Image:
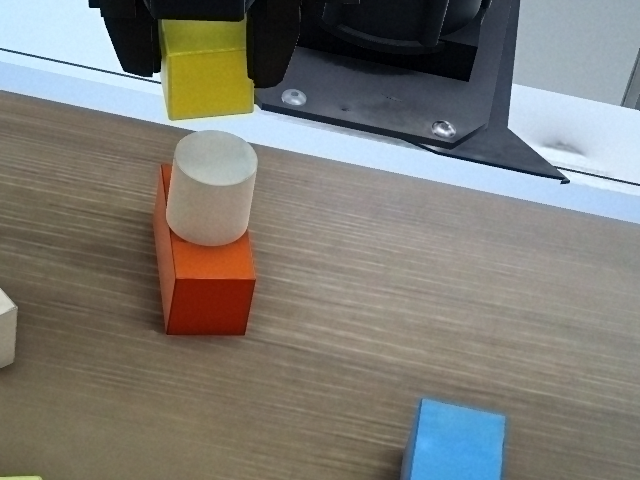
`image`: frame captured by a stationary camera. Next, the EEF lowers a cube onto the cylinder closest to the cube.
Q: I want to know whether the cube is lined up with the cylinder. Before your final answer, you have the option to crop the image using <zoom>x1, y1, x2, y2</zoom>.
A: <zoom>70, 0, 300, 230</zoom>
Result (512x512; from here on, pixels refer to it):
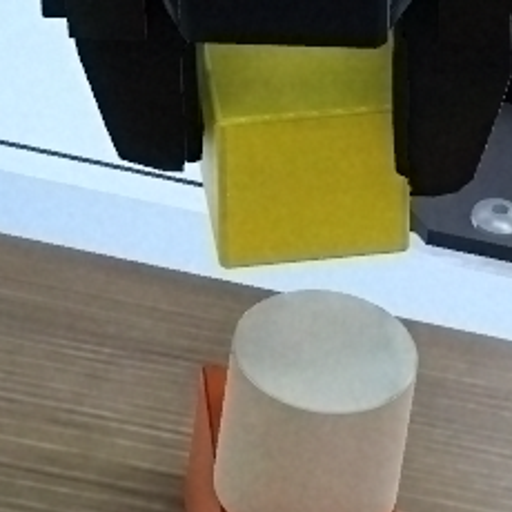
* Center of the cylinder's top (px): (326, 349)
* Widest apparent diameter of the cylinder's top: 188 px
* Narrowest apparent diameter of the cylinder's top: 122 px
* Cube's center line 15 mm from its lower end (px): (301, 125)
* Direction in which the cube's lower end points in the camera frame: [-0.04, 0.71, 0.70]
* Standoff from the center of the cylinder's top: 27 mm
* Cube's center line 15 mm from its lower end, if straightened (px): (313, 124)

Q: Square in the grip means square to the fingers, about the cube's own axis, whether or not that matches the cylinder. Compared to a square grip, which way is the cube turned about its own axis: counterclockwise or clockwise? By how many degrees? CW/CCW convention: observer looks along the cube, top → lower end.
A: Counterclockwise, 11°

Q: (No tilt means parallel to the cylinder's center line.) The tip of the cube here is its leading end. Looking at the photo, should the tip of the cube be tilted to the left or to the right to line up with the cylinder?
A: To the left.

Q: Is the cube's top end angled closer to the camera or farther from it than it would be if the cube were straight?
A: It's angled closer to the camera.

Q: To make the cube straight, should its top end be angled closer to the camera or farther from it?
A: It should be angled farther from the camera.

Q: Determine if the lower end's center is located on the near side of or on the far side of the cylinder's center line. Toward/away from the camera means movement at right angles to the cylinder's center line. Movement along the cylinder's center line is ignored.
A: Far side

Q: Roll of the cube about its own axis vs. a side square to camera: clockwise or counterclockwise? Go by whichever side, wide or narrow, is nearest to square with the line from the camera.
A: Counterclockwise
